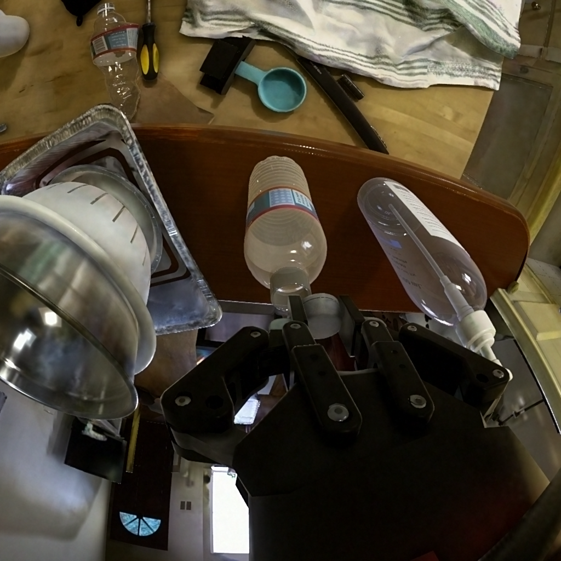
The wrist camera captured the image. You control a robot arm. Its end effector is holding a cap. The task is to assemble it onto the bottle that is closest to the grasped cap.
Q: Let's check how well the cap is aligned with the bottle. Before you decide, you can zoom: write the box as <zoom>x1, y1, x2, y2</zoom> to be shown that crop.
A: <zoom>240, 220, 390, 370</zoom>
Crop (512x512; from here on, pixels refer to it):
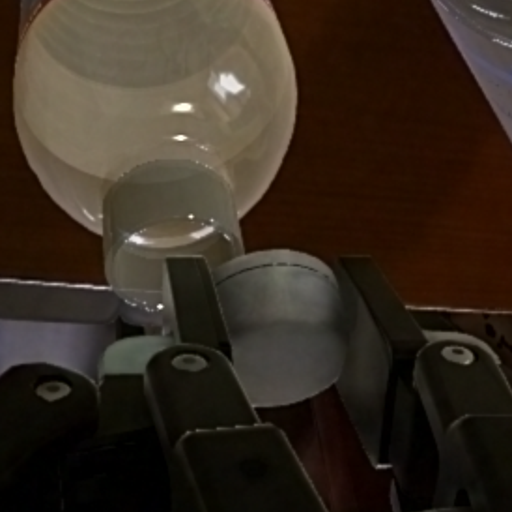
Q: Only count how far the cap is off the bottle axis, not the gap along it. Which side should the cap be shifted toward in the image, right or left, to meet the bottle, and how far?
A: Left, 15.3 mm
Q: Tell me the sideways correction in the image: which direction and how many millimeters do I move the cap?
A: Left, 15.3 mm
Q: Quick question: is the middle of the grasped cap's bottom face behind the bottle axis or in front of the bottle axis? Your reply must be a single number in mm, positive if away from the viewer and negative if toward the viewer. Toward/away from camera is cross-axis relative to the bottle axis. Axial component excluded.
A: +3.2
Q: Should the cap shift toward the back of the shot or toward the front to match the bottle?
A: Toward the front
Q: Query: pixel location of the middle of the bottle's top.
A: (175, 266)
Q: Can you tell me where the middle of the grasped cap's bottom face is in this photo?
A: (265, 299)
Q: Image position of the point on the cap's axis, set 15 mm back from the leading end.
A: (278, 365)
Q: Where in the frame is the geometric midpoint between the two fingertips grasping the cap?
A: (265, 301)
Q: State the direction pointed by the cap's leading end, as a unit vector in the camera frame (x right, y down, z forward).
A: [-0.06, -0.68, 0.73]
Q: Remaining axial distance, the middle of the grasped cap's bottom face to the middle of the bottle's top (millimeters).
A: 8.5 mm
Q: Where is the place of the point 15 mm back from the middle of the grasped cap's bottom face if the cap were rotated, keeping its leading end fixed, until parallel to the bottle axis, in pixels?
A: (278, 364)
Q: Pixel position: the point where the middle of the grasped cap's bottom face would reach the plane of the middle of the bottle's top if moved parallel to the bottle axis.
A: (258, 265)
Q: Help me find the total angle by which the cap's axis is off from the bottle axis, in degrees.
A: 0.5°
